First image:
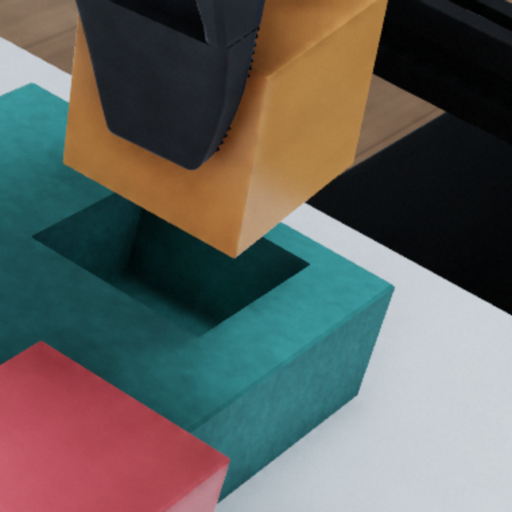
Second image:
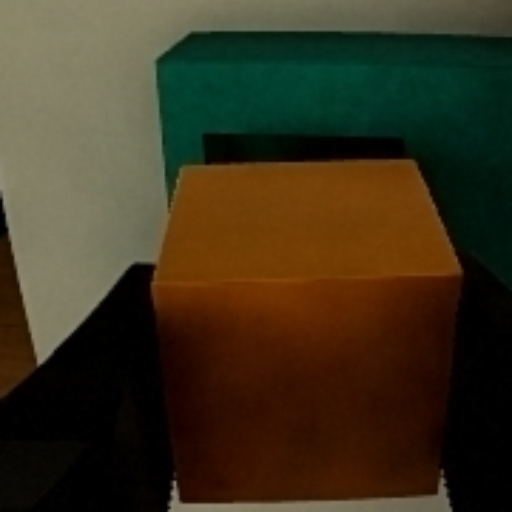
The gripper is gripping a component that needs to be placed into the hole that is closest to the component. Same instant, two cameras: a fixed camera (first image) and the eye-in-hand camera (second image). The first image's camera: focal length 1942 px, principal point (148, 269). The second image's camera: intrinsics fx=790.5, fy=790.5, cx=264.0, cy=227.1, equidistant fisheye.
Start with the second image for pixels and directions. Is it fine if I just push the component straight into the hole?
No. Tilt the component's back end 9° left, pivoting on its leading end. Move the component 1 mm left and 4 mm away from the camera. Then push it straight in.

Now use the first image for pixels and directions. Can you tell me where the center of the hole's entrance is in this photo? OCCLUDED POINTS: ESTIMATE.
(173, 250)

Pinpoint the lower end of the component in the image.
(209, 164)

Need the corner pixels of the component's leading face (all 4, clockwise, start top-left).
(61, 164), (188, 77), (354, 164), (233, 261)

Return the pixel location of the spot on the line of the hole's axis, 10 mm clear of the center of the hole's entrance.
(184, 208)

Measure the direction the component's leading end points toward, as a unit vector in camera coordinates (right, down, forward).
[-0.11, 0.76, 0.64]

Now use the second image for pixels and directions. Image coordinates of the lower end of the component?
(300, 263)

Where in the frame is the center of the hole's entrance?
(304, 227)

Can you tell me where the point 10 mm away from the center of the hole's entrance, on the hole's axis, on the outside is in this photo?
(297, 249)

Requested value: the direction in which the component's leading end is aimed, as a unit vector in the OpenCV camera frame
[0.01, -0.45, 0.90]

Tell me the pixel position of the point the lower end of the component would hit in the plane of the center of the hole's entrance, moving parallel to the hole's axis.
(315, 210)

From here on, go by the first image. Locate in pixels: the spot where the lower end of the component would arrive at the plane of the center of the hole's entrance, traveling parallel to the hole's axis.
(182, 264)

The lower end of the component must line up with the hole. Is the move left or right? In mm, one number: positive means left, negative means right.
2

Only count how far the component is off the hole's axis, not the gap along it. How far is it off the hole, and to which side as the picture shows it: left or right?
2 mm to the right
